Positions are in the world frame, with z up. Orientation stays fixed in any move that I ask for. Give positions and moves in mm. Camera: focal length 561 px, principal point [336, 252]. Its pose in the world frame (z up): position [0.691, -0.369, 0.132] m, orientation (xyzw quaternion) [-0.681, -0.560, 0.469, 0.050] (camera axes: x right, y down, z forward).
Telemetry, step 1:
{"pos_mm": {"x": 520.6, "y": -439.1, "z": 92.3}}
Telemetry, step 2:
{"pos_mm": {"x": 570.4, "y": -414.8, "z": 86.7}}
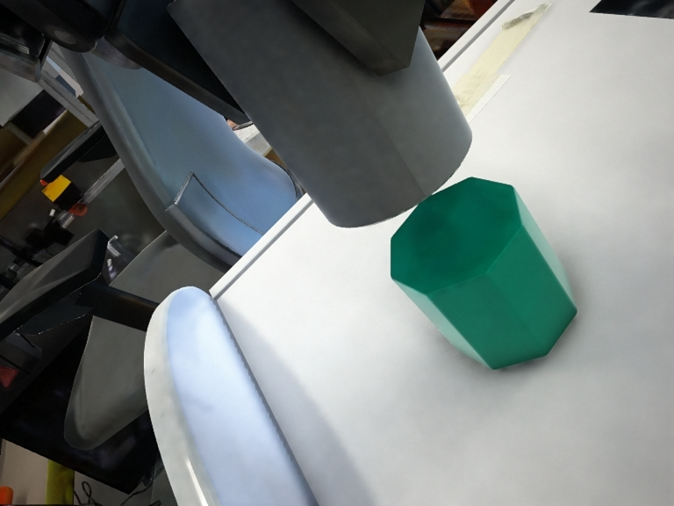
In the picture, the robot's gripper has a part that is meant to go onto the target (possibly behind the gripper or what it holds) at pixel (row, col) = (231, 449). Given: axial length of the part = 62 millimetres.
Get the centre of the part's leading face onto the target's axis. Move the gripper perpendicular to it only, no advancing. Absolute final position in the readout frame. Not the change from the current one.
{"x": 575.8, "y": -410.9, "z": 86.7}
